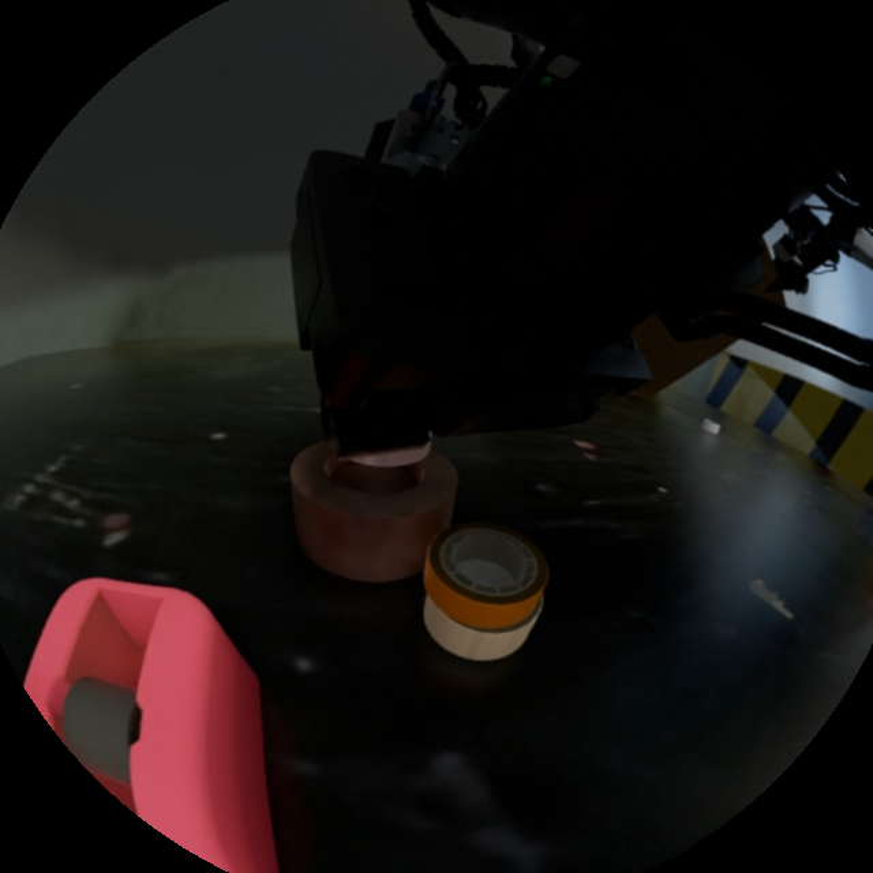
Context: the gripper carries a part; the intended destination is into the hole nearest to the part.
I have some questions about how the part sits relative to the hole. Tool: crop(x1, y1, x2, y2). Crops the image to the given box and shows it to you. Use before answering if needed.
crop(290, 370, 480, 560)
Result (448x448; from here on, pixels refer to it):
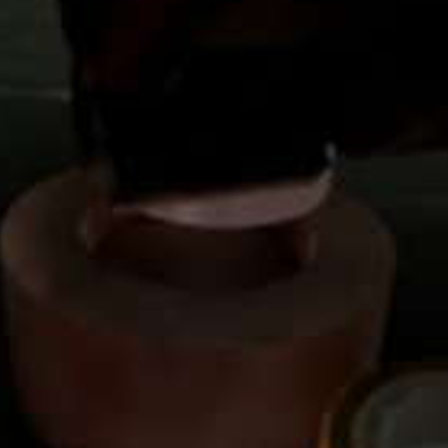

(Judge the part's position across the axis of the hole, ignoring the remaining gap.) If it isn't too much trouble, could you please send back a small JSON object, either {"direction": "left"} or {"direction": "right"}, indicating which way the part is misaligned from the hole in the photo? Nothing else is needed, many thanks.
{"direction": "right"}

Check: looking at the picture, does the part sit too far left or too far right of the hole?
Too far right

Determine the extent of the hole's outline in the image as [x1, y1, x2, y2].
[80, 178, 316, 291]

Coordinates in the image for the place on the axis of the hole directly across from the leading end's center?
(201, 180)

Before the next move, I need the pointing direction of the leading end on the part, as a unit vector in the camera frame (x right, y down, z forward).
[-0.12, 0.92, 0.36]

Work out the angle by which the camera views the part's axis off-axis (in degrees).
66.5 degrees

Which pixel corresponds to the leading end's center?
(214, 175)

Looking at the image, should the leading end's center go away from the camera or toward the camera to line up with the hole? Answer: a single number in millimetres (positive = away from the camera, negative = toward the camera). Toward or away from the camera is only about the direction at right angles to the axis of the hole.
-3.0

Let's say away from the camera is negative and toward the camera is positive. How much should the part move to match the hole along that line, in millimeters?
+3.0 mm

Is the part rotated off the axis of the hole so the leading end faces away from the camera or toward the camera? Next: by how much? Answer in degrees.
toward, 0.5 degrees

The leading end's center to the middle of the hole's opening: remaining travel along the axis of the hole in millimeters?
10.1 mm

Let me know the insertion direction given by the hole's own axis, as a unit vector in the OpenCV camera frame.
[-0.13, 0.92, 0.37]

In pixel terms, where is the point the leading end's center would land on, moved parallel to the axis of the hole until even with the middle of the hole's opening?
(211, 221)
